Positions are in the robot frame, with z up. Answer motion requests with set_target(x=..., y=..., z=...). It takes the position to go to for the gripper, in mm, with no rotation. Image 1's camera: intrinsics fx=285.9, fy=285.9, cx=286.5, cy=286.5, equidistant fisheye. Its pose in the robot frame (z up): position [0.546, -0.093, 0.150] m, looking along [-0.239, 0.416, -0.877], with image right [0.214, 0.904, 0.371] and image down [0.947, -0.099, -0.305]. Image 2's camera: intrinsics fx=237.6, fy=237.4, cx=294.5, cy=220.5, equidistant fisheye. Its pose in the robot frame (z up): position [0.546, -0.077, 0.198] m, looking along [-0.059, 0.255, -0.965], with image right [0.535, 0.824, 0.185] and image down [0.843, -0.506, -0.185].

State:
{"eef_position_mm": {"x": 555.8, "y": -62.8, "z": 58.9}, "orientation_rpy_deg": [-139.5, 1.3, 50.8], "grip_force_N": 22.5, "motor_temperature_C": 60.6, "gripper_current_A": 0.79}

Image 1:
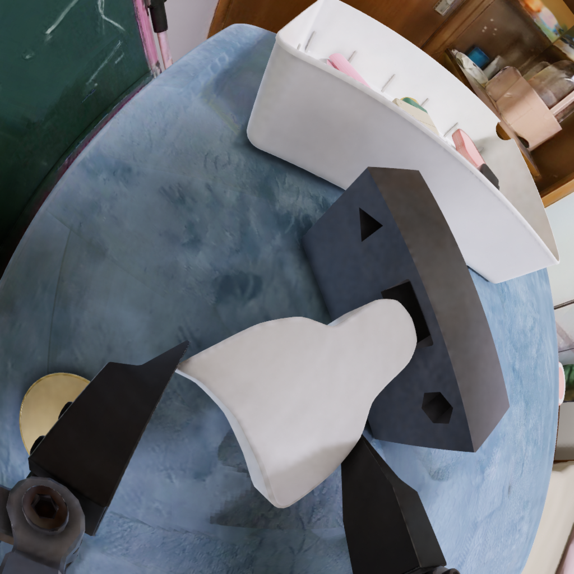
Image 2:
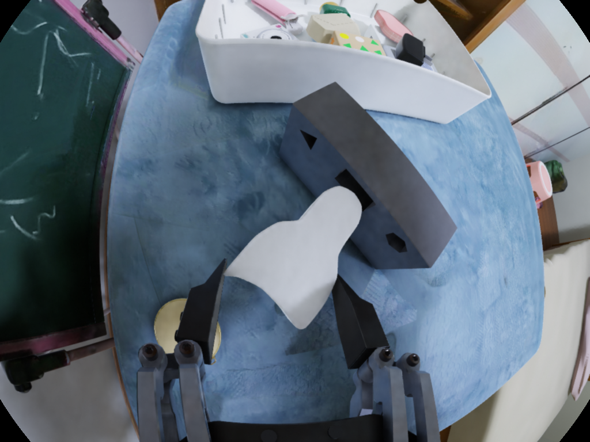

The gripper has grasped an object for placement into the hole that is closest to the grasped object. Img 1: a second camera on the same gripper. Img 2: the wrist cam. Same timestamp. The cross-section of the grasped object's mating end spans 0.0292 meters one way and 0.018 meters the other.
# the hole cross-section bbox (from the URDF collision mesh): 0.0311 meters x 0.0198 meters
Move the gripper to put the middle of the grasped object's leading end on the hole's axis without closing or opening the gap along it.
set_target(x=555.6, y=-62.8, z=58.6)

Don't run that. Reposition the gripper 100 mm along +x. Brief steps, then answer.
Now at {"x": 555.8, "y": -62.8, "z": 58.9}
Move by {"x": 100.0, "y": 0.0, "z": 0.0}
x: 555.8 + 100.0 = 655.8
y: -62.8 + 0.0 = -62.8
z: 58.9 + 0.0 = 58.9
So: set_target(x=655.8, y=-62.8, z=58.9)
